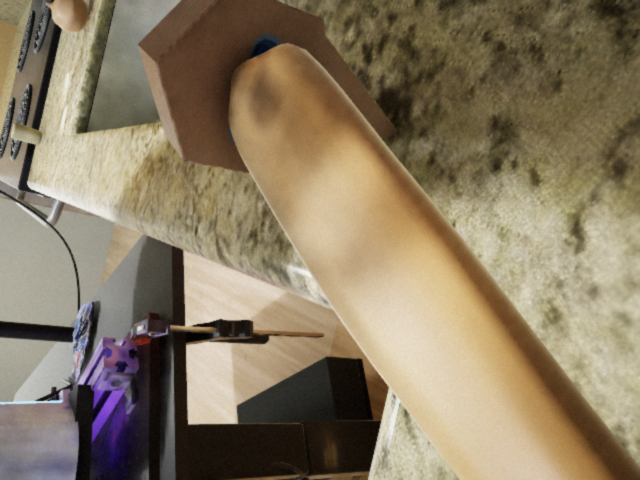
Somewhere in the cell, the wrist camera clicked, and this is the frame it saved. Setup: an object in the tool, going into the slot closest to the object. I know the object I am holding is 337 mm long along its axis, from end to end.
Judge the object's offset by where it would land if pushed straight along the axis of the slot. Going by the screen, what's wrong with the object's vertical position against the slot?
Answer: It's high
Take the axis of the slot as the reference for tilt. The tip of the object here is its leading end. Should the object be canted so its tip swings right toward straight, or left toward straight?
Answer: Left
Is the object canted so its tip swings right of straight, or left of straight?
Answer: Right
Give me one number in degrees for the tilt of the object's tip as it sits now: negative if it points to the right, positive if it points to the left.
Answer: -7°
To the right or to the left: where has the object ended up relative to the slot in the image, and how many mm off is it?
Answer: To the left, 3 mm
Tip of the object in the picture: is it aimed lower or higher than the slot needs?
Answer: higher
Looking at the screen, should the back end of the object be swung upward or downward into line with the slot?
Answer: upward
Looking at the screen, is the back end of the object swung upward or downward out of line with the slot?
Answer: downward
